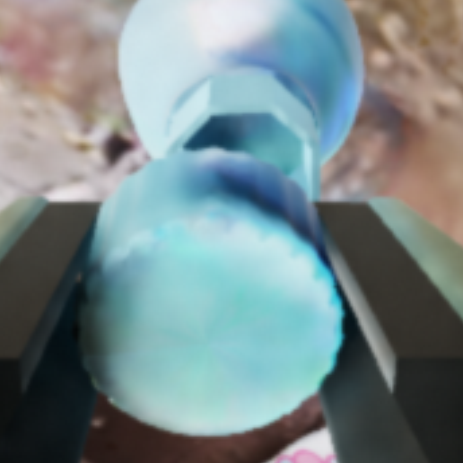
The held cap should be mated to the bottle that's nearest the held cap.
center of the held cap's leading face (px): (208, 255)
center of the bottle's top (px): (244, 176)
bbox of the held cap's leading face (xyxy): [90, 144, 326, 350]
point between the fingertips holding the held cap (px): (207, 279)
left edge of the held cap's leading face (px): (90, 257)
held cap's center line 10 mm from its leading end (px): (208, 296)
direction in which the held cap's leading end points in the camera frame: [-0.05, -0.60, 0.80]
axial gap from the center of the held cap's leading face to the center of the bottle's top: 25 mm
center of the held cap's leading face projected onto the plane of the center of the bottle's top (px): (212, 177)

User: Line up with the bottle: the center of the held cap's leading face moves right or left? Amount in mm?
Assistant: right, 5 mm
